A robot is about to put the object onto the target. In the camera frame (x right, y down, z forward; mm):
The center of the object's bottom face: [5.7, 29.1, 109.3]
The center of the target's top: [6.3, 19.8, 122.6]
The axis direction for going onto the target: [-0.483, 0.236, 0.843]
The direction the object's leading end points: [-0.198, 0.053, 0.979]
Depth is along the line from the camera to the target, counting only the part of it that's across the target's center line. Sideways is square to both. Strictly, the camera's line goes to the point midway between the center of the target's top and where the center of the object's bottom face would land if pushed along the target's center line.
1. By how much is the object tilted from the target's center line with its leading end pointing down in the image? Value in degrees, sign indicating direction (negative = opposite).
-10
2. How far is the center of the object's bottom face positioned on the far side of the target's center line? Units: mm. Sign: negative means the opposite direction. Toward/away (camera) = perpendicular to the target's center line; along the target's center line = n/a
-7
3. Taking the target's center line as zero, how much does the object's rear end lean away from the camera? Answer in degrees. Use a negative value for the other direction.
-19
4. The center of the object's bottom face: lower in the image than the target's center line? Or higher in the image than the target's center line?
lower
